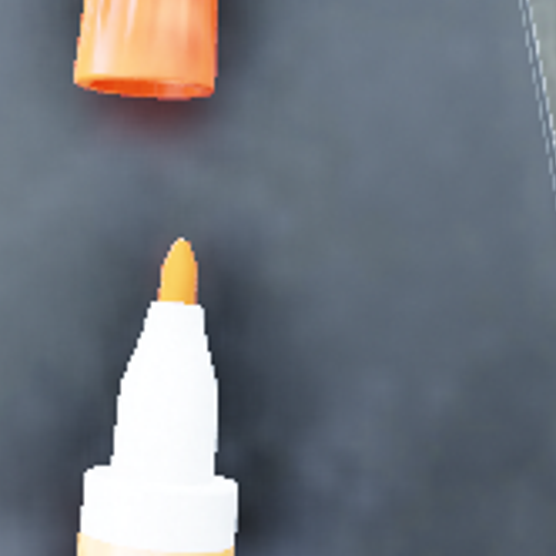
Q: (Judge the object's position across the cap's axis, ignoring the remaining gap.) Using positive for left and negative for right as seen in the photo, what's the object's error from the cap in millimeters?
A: -5.2 mm
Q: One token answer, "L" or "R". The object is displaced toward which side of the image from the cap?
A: R
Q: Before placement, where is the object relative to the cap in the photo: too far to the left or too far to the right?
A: It's too far to the right.
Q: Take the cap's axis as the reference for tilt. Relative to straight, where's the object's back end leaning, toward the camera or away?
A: It's leaning toward the camera.
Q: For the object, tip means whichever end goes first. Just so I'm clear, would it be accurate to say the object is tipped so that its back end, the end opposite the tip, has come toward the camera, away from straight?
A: Yes
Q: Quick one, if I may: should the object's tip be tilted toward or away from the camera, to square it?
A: Toward
